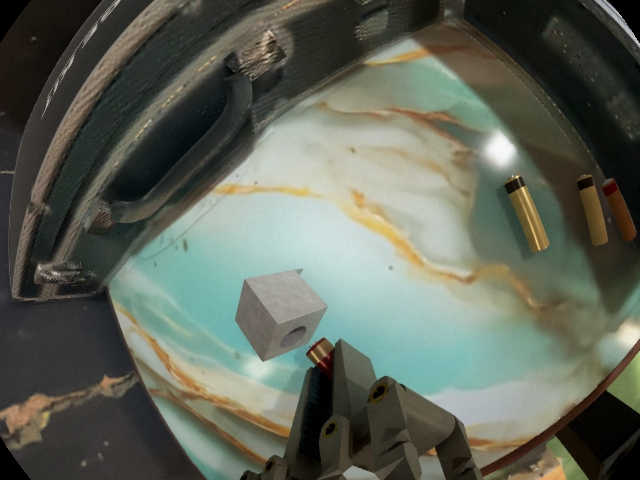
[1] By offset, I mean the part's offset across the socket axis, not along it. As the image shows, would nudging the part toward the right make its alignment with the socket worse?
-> Yes
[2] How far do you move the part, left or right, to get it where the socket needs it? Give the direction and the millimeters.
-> 5.8 mm left
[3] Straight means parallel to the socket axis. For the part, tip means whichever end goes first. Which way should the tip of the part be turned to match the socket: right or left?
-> Right
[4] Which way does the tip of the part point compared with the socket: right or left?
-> Left
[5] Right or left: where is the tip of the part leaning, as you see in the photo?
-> left
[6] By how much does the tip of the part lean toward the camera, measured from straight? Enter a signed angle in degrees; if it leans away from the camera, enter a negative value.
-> 13°
